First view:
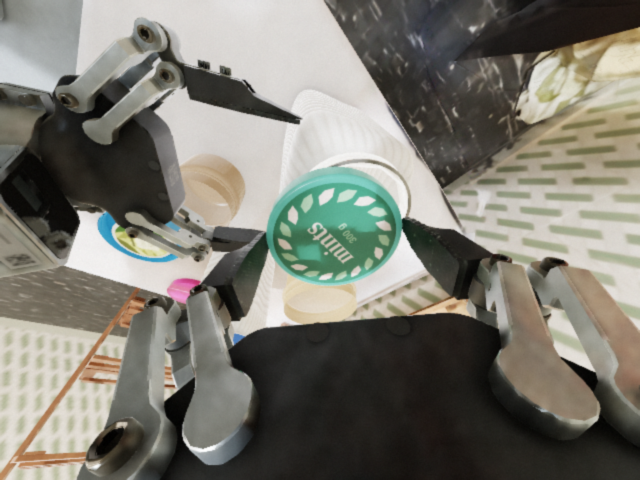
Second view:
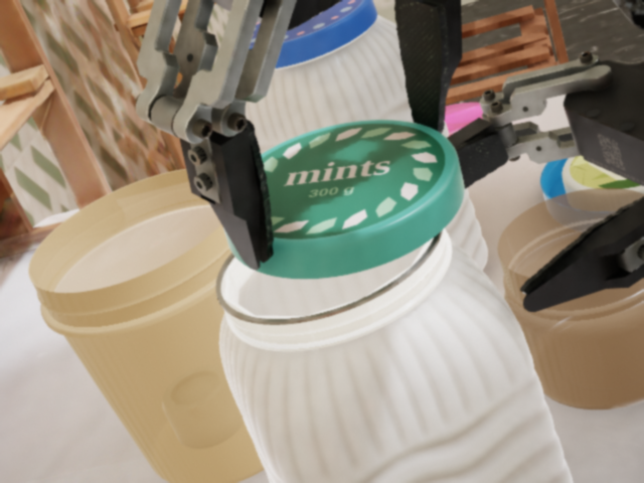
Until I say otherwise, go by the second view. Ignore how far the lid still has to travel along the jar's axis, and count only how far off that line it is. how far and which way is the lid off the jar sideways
11 mm right

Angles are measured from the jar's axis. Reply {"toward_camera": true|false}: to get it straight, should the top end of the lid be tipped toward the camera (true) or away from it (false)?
{"toward_camera": false}

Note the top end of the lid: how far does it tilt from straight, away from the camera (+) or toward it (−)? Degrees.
-4.0°

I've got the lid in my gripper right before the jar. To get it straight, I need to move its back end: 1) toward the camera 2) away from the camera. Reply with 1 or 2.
2

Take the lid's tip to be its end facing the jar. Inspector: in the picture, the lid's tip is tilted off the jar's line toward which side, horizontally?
Left

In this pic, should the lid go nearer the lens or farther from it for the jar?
Nearer

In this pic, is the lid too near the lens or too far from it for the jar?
Too far

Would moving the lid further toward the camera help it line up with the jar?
Yes
